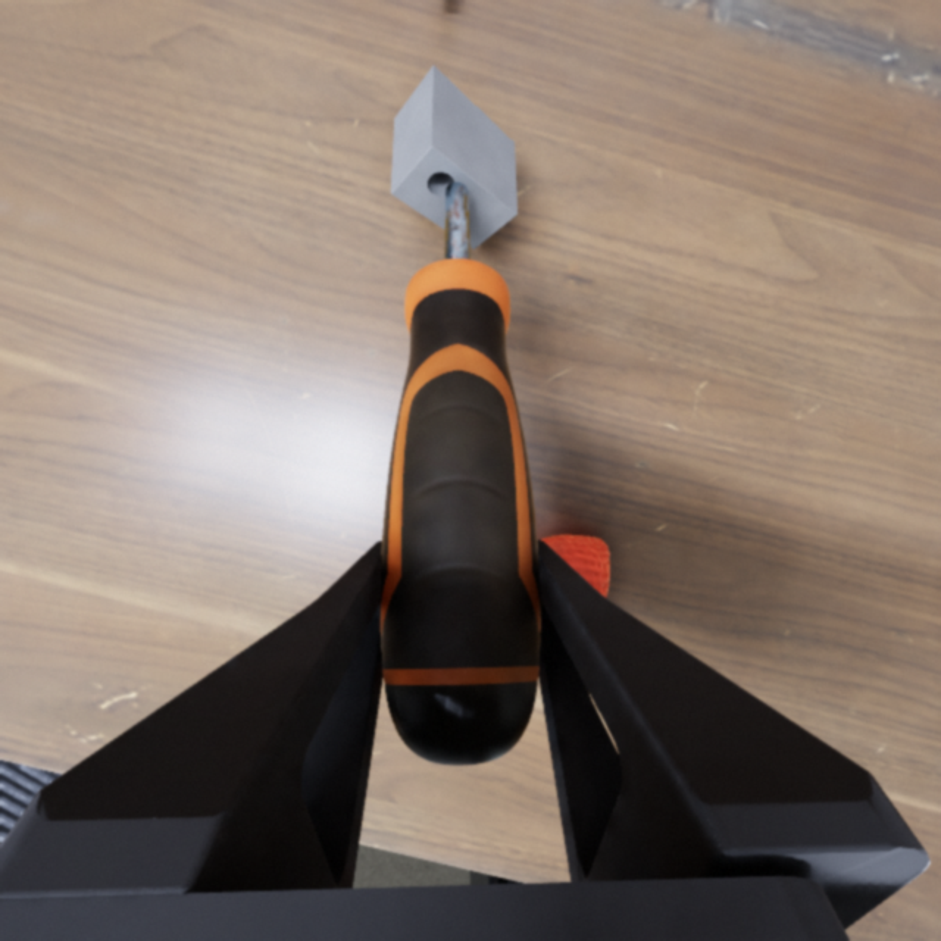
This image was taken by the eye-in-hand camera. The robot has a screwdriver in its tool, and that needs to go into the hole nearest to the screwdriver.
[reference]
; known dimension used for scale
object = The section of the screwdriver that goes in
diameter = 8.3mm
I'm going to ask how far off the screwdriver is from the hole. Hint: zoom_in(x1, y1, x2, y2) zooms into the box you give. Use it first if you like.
zoom_in(370, 130, 520, 280)
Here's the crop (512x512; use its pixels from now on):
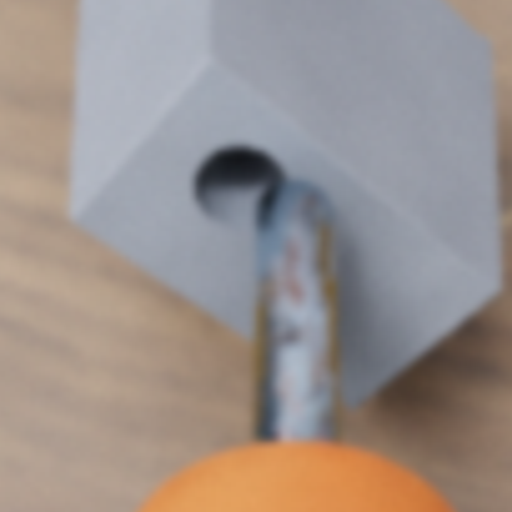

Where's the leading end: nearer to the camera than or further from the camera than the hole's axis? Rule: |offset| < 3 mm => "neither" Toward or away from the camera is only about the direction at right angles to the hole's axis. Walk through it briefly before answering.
Leading end at (295, 217), hole at (241, 189)
Gap along the axis ≈ 1.8 mm
Pushed straight in, it lands at (295, 203)
Its miss has a component of 11.8 px further from the camera
Scale that way ≈ 8.42 px/mm
Offset = 11.8 / 8.42 = 1.4 mm
=> neither

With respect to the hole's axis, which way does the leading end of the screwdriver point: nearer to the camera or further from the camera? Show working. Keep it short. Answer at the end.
Leading end at (295, 217)
30 mm back along its center line: (297, 426)
If it were straight, that would be at (294, 462)
The difference has a component of 32.6 px nearer to the camera
At about 7.36 px/mm, that's 32.6 / 7.36 = 4.4 mm
Its back end leans asin(4.4 / 30) = 8° that way, so its leading end points further from the camera
=> Further

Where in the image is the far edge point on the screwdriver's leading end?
(294, 255)

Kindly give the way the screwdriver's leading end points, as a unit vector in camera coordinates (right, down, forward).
[-0.02, -0.92, 0.40]

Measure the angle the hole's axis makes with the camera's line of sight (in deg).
42°

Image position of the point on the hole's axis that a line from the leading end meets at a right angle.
(241, 203)
